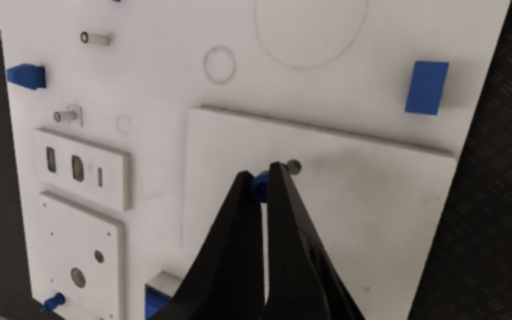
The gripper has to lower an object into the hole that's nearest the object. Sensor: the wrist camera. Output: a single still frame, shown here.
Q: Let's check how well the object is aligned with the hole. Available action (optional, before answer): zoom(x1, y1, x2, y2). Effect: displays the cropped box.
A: zoom(220, 120, 320, 220)
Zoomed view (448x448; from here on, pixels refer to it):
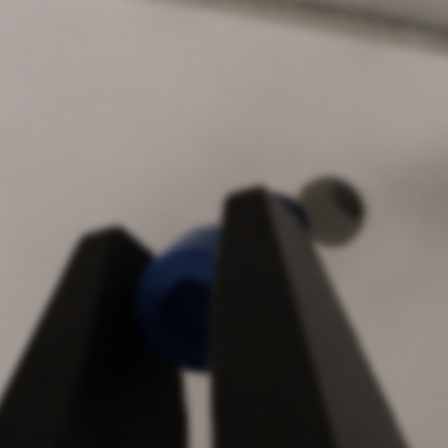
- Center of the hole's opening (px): [329, 212]
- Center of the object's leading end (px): [274, 225]
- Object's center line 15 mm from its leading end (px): [235, 269]
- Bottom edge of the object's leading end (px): [274, 260]
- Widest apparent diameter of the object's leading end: 73 px
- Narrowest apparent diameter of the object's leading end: 66 px
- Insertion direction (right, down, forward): [0.43, -0.21, 0.88]
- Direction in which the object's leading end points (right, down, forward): [0.34, -0.27, 0.90]
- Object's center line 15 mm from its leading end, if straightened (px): [222, 261]
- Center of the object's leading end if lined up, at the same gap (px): [274, 252]
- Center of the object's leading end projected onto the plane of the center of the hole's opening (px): [329, 188]
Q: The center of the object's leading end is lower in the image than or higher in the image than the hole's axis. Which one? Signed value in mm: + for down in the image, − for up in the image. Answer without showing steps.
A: -3
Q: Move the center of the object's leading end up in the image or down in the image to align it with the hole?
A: Down
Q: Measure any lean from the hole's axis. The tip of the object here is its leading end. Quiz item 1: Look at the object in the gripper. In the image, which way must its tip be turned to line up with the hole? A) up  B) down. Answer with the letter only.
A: B
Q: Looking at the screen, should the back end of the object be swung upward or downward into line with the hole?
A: upward
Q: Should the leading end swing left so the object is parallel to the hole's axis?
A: No
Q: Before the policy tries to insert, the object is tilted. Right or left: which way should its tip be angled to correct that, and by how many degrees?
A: Right, 6 degrees
